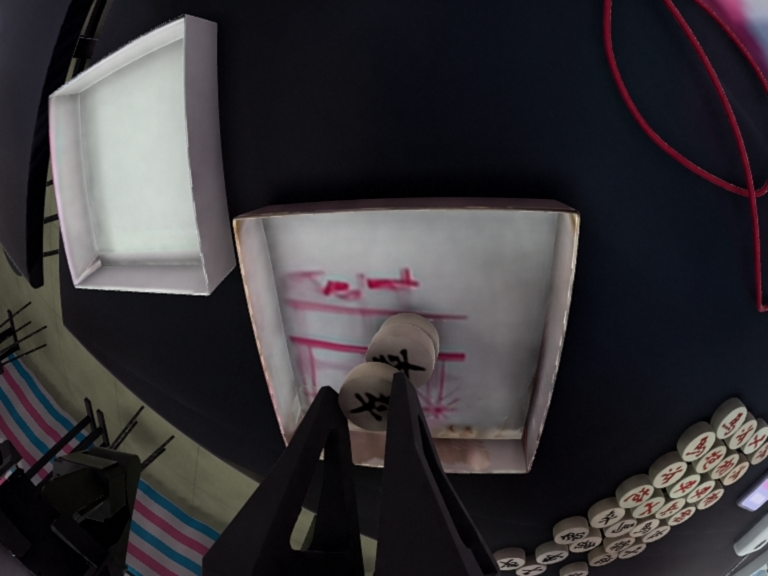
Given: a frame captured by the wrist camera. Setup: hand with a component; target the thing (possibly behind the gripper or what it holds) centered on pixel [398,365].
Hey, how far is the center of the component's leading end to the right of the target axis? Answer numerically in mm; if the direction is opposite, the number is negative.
-5
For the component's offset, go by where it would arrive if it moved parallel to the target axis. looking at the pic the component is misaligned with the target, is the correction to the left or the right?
to the right
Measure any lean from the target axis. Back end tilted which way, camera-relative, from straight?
Toward the camera.
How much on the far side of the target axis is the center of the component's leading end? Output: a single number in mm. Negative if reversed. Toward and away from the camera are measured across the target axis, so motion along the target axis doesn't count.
12
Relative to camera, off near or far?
Far
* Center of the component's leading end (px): [377, 390]
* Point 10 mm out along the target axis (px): [394, 381]
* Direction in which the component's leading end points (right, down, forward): [0.17, -0.30, 0.94]
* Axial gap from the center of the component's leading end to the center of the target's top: 3 mm
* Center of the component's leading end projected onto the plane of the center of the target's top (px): [379, 385]
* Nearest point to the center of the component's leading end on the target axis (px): [397, 370]
